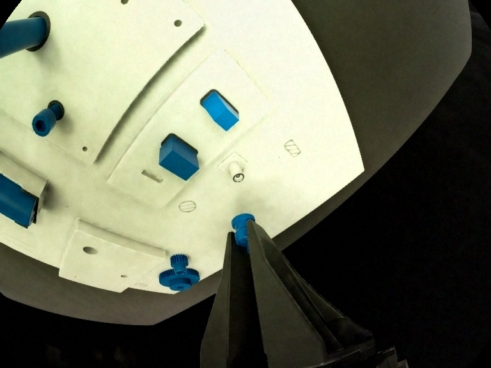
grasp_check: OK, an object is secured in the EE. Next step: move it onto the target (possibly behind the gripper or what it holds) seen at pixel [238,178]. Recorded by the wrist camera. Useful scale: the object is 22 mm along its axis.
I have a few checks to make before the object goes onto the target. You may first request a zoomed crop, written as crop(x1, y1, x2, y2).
crop(190, 130, 310, 250)
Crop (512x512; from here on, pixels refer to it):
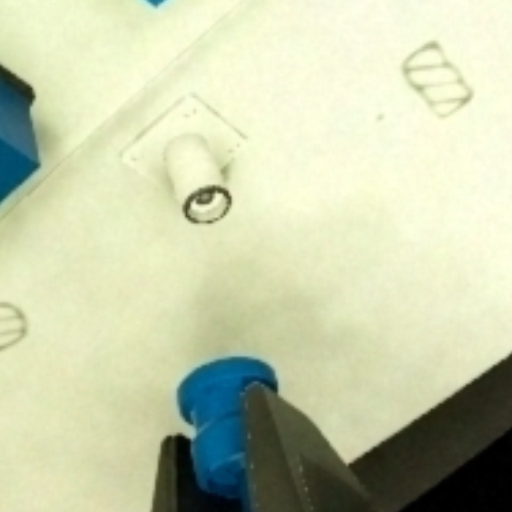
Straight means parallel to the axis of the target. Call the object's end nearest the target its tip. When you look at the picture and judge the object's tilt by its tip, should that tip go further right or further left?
The tip should go further left.
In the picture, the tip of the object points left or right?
right
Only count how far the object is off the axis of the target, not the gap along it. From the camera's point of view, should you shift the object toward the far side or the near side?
The near side
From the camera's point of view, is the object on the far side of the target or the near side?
The far side
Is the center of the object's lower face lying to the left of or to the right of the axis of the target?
left
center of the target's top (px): [208, 207]
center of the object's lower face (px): [225, 384]
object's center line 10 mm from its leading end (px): [240, 444]
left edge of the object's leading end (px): [176, 398]
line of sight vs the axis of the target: 45.6 deg
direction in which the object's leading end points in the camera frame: [-0.21, -0.73, 0.65]
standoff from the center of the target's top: 32.6 mm
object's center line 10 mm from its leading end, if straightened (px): [246, 441]
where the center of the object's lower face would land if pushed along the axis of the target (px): [169, 228]
